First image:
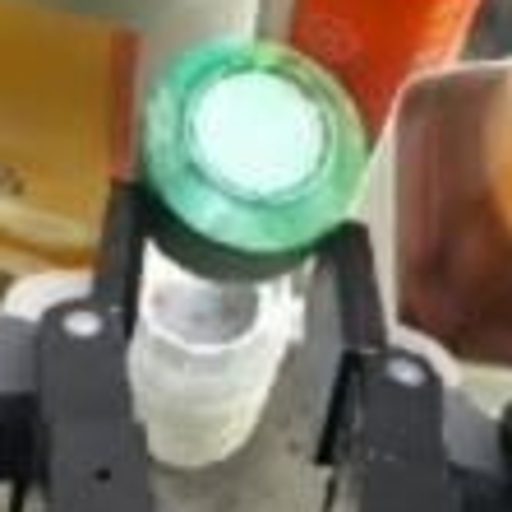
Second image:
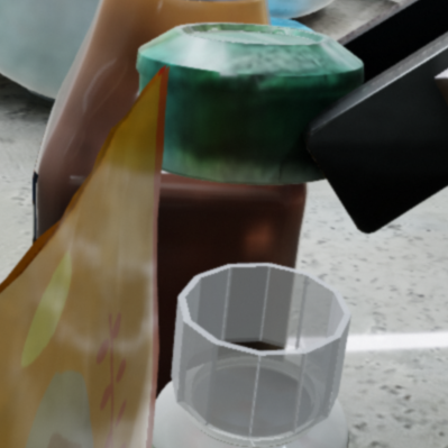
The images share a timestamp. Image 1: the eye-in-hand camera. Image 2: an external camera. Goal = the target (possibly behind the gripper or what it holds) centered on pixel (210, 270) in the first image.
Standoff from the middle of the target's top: 30.1 mm
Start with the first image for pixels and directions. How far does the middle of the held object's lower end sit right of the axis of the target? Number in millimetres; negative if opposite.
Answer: +2.0
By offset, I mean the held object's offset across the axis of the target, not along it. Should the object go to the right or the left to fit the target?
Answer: It should go to the left.
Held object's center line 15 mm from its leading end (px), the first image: (251, 148)
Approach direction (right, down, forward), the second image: [-0.14, 0.92, 0.35]
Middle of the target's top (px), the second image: (265, 305)
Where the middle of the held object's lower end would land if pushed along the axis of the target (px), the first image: (224, 241)
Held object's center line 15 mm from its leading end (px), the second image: (250, 77)
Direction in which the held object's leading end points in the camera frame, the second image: [-0.07, 0.97, 0.24]
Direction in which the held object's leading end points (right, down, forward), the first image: [-0.25, 0.57, 0.78]
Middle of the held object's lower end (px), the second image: (247, 156)
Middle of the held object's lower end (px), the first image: (234, 184)
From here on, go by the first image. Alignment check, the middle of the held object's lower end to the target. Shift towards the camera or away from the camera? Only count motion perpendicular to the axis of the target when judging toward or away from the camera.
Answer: Towards
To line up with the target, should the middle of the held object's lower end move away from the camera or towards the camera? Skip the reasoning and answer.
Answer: Towards
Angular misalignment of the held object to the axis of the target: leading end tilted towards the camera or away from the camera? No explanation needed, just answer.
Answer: Towards
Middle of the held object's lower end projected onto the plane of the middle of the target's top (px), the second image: (231, 297)
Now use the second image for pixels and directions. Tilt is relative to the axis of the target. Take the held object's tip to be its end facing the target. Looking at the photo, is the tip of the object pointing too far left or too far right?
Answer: It's pointing too far right.
